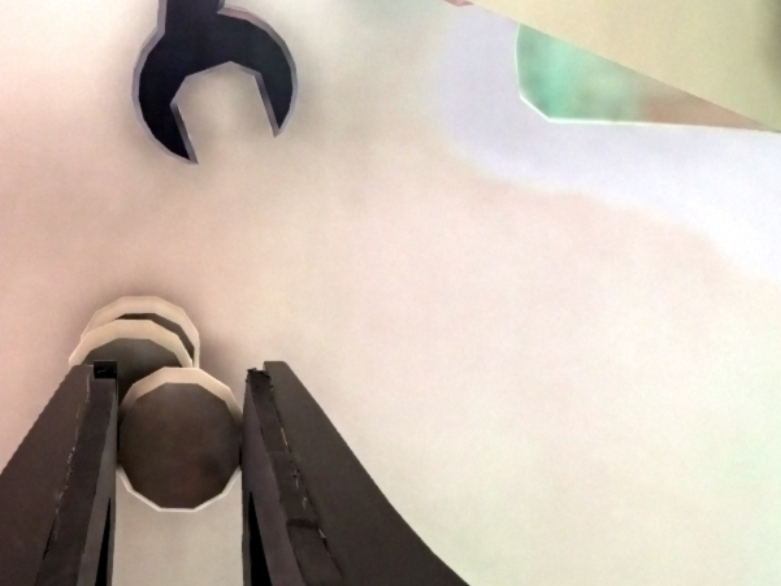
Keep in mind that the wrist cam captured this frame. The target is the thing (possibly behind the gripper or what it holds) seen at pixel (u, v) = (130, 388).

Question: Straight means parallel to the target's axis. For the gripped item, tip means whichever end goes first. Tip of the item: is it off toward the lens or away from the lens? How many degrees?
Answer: Away from the lens, 22°

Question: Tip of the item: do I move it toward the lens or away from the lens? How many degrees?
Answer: Toward the lens, 22°

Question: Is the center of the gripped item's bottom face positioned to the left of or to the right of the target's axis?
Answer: Right

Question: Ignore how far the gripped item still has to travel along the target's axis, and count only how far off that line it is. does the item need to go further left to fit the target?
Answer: yes

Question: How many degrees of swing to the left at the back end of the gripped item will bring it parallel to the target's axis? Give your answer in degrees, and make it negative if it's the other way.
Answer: -2

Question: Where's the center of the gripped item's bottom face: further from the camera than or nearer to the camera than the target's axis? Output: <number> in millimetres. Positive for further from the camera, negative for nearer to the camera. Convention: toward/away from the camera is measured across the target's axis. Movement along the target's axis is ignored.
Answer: 2.8

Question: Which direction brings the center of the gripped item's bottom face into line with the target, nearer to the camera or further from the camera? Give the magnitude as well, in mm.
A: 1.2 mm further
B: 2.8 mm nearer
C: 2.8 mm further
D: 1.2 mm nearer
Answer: B

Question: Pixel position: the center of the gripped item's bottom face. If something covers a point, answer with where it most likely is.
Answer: [178, 433]

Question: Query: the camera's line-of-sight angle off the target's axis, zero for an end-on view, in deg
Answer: 36°

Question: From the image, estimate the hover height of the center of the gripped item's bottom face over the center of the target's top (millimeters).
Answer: 5.4 mm

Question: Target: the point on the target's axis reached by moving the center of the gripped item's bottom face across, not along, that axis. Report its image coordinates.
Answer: [130, 416]

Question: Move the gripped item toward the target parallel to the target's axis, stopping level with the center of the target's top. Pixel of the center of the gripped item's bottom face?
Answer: [176, 404]
